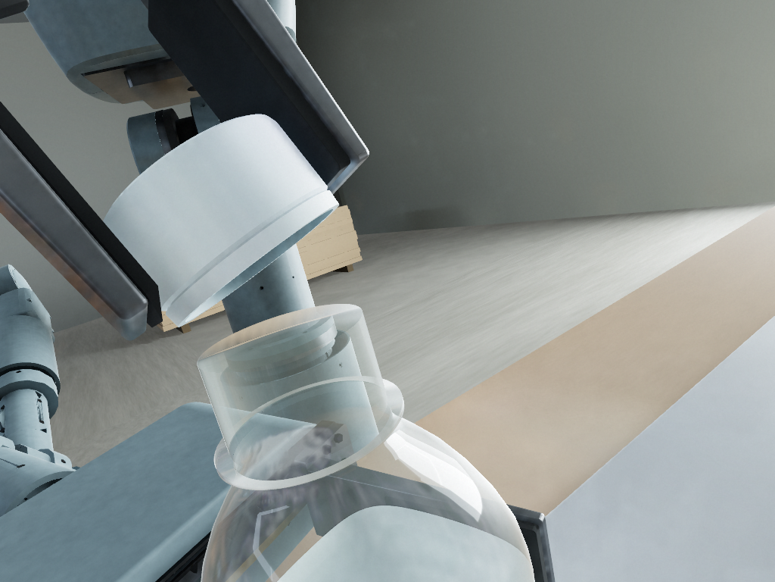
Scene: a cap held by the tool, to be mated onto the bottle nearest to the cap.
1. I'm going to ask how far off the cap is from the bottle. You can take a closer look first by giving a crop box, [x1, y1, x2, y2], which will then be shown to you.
[70, 120, 460, 510]
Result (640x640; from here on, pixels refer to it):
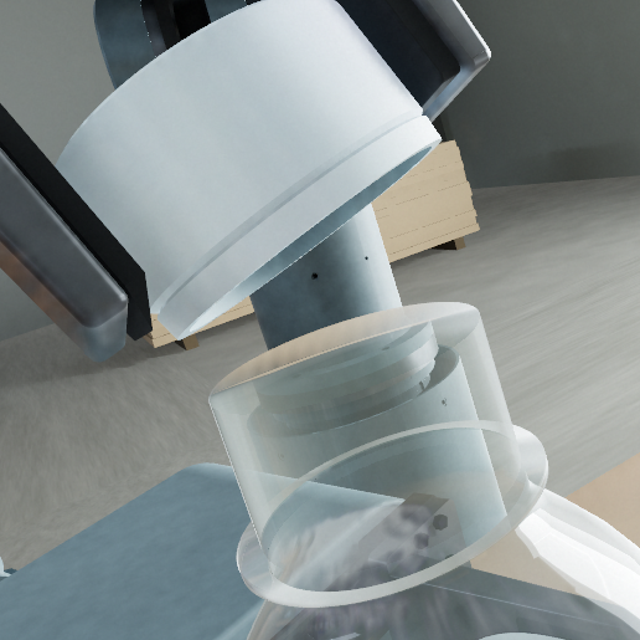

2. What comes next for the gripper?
Swing the cap's tail end 21° right and 9° closer to the camera, pivoting on its leading end. Then slide it straight on.

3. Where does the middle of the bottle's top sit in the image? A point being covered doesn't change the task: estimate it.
(348, 350)

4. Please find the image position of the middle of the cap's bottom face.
(315, 237)

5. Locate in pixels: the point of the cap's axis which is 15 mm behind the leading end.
(230, 132)

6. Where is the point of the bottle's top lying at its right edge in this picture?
(477, 307)

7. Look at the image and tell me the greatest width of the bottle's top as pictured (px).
283

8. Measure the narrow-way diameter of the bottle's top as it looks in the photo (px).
69

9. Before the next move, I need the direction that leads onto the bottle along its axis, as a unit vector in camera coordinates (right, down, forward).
[0.25, 0.94, 0.23]

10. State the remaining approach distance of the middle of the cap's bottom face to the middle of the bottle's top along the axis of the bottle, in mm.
14 mm

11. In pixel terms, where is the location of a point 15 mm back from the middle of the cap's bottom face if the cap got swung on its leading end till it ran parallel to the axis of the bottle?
(273, 109)

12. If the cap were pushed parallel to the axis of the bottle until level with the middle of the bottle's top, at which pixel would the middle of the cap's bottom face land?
(351, 349)
